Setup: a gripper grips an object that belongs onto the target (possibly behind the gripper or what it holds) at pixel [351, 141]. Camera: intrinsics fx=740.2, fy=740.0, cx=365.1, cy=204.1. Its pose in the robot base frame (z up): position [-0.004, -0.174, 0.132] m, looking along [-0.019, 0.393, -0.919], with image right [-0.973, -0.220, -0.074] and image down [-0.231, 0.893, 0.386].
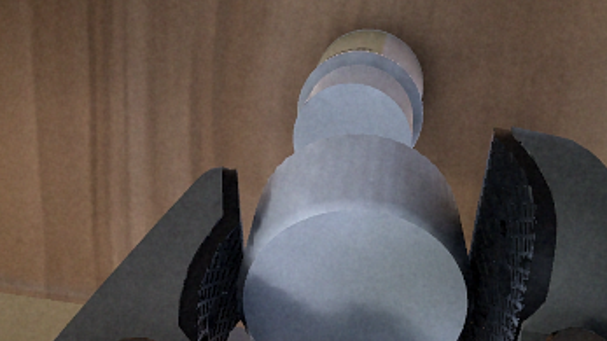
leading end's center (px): (357, 227)
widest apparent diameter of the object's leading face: 203 px
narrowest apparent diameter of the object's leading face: 174 px
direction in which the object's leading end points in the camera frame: [0.01, -0.48, 0.88]
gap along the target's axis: 68.2 mm
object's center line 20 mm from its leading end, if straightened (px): (346, 280)
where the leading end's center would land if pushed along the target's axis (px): (379, 120)

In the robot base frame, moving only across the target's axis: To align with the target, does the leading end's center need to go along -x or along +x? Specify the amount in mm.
+x, 5.7 mm

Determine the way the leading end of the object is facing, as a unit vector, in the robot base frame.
[0.09, -0.09, -0.99]

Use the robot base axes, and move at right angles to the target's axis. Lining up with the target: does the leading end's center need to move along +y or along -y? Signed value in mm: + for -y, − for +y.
-7.6

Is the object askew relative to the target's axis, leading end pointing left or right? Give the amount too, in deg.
left, 5 degrees

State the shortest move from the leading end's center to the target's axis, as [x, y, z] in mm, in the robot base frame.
[5.7, 7.6, 0.0]

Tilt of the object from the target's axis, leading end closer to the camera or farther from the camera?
closer

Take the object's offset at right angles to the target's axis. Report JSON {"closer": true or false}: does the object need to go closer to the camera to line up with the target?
{"closer": false}
